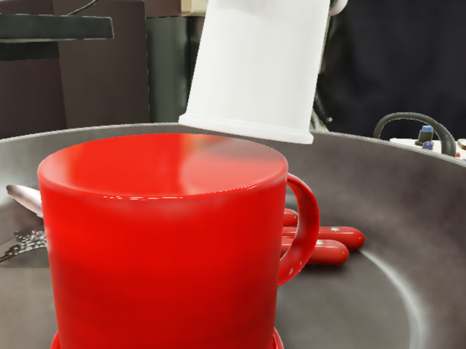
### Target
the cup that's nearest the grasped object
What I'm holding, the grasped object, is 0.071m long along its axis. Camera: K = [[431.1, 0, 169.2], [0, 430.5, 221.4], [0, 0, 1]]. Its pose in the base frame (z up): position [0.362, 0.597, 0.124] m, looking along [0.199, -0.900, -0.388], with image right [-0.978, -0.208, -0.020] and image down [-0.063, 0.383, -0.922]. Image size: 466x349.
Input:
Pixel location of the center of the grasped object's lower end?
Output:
(243, 133)
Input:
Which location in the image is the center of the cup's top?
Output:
(162, 157)
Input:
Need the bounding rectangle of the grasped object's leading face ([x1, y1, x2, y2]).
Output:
[178, 123, 311, 144]
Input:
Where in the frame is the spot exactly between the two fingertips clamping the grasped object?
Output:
(277, 4)
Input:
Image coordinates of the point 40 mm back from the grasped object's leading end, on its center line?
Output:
(266, 10)
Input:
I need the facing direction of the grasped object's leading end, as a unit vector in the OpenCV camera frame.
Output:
[-0.14, 0.96, 0.25]
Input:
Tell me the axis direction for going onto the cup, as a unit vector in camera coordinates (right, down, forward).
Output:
[0.02, 0.92, 0.39]
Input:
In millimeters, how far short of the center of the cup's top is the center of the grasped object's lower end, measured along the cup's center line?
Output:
5.1 mm
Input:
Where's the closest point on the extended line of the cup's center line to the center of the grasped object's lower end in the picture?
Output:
(162, 141)
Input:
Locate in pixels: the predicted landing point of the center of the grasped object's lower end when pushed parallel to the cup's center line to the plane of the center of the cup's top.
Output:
(243, 147)
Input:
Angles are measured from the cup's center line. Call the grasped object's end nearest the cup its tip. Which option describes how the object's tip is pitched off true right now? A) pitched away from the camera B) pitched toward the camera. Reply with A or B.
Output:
B
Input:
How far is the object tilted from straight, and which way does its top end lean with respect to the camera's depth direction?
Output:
9 degrees, top end away from the camera
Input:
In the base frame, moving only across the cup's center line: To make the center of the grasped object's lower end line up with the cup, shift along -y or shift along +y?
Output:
+y
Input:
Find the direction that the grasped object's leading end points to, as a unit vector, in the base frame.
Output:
[0.13, 0.17, -0.98]
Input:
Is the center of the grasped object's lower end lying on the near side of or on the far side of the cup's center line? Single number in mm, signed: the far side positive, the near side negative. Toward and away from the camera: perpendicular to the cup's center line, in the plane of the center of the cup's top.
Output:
13.1
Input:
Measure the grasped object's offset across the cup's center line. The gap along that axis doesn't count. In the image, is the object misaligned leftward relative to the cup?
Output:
No
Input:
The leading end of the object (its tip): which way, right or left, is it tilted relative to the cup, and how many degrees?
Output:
Left, 9°
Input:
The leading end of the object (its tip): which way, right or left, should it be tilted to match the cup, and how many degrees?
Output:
Right, 9°
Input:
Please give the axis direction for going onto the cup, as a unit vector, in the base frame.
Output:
[0.00, 0.00, -1.00]
